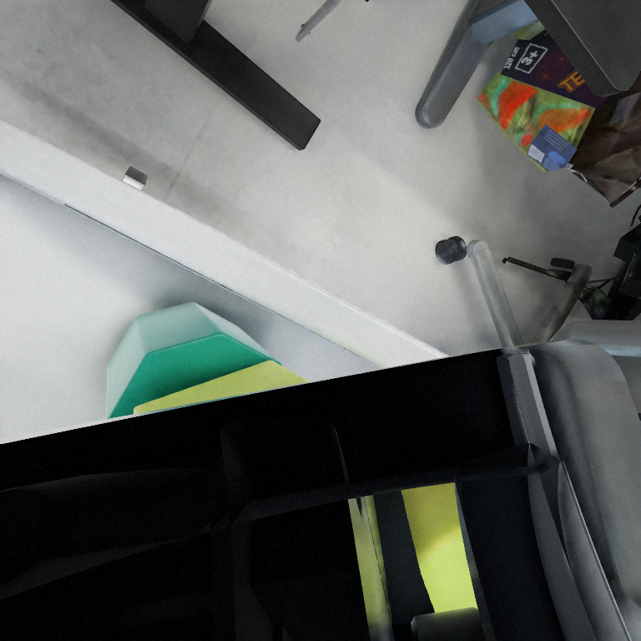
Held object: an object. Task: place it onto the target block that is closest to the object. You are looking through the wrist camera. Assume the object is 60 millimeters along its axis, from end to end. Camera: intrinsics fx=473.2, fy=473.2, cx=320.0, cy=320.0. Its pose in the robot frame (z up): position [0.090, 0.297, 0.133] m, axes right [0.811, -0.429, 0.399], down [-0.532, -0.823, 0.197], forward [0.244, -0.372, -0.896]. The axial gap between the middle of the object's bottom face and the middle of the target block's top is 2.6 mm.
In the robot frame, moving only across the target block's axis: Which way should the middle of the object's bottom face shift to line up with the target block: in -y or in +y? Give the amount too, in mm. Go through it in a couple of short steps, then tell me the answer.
Move right ≈ -0.8 mm, along [0.99, -0.14, 0.00]
Move away from the camera ≈ -3.8 mm, along [-0.14, -0.99, 0.00]
y: -0.8 × -0.14 + -3.8 × -0.99 = 3.9 mm
Answer: +y, 3.9 mm
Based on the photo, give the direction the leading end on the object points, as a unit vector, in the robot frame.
[-0.13, 0.06, -0.99]
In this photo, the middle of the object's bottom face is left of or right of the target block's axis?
right
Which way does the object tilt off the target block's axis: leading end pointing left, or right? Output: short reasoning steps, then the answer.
Leading end at (221, 445)
10 mm back along its center line: (240, 466)
If it were straight, that would be at (232, 468)
The difference has a component of 7.5 px right
At about 5.53 px/mm, that's 7.5 / 5.53 = 1.4 mm
Its tail end leans asin(1.4 / 10) = 8° that way, so its leading end points left
Answer: left
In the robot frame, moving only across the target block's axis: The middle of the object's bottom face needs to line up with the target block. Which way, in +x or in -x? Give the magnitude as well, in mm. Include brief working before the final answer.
Move right ≈ -0.8 mm, along [0.99, -0.14, 0.00]
Move away from the camera ≈ -3.8 mm, along [-0.14, -0.99, 0.00]
x: -0.8 × 0.99 + -3.8 × -0.14 = -0.3 mm
Answer: -x, 0.3 mm
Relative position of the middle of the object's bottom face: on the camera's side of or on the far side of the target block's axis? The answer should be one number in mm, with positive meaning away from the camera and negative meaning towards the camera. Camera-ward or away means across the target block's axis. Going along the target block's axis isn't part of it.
3.8
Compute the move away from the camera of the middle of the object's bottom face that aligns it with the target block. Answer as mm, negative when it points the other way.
-3.8
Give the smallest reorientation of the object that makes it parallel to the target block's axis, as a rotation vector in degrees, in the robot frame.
[-3, -7, 0]
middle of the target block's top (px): (208, 427)
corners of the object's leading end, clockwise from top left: (131, 406), (271, 357), (293, 477), (169, 538)
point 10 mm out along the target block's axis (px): (218, 448)
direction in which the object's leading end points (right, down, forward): [-0.52, -0.17, 0.83]
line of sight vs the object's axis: 32°
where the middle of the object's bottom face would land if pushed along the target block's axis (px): (218, 440)
